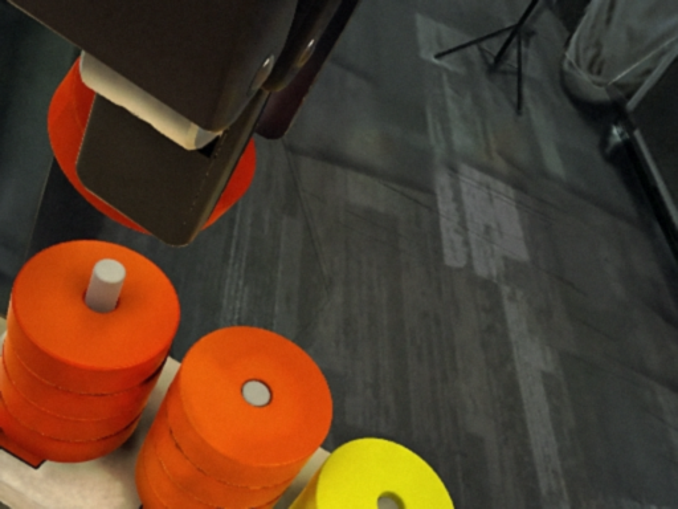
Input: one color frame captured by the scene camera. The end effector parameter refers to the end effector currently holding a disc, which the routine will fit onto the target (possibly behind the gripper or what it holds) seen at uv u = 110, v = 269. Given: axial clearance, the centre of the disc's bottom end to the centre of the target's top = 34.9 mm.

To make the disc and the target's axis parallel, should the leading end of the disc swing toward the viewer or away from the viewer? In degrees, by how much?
8° toward
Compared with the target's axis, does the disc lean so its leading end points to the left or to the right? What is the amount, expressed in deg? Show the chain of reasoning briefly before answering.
Leading end at (144, 150)
10 mm back along its center line: (170, 120)
If it were straight, that would be at (157, 109)
The difference has a component of 16.1 px to the right
At about 5.8 px/mm, that's 16.1 / 5.8 = 2.8 mm
Its rear end leans asin(2.8 / 10) = 16° that way, so its leading end points to the left
Answer: 16° left
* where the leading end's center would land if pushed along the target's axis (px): (107, 269)
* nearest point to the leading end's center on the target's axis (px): (147, 151)
